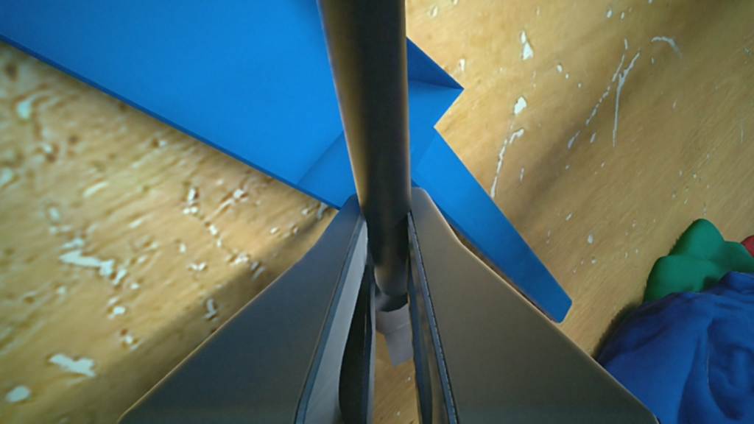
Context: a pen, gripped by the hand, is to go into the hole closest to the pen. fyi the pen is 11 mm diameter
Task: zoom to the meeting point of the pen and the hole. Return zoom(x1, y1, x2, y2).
zoom(290, 140, 510, 360)
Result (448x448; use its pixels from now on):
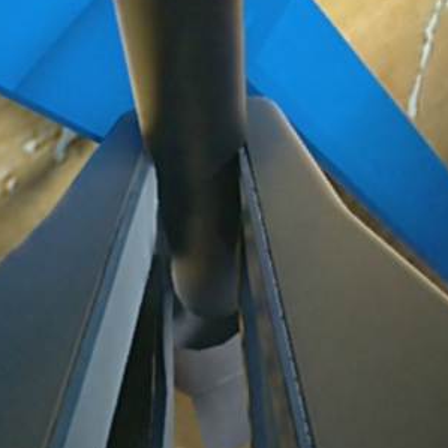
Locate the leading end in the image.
[213, 285]
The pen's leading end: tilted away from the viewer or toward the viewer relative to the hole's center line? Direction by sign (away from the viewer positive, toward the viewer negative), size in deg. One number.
17
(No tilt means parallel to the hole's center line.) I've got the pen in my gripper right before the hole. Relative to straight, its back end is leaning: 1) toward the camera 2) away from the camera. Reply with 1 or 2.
1
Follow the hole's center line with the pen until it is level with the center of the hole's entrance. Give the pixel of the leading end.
[215, 293]
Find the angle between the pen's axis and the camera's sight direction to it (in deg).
22°
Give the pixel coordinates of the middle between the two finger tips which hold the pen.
[199, 148]
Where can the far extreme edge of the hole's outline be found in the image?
[191, 266]
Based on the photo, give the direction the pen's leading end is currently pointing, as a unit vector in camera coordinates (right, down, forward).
[0.08, 0.50, 0.86]
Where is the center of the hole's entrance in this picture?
[200, 306]
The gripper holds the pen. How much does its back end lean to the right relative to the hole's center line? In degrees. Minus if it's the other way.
1
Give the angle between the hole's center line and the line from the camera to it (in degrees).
37°
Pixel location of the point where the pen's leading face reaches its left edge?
[175, 292]
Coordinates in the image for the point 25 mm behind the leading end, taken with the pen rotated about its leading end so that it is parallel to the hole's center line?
[188, 162]
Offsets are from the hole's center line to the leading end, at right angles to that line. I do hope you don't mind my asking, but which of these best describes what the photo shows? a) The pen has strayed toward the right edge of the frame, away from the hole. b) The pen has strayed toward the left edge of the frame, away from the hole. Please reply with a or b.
a
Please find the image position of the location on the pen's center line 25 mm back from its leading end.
[204, 207]
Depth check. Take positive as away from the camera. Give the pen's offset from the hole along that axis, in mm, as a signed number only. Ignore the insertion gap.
+2
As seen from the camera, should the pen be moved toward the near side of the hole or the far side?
near
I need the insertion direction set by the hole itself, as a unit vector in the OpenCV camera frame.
[0.15, 0.71, 0.69]
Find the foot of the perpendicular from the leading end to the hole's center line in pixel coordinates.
[198, 298]
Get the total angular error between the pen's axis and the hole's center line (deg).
17°
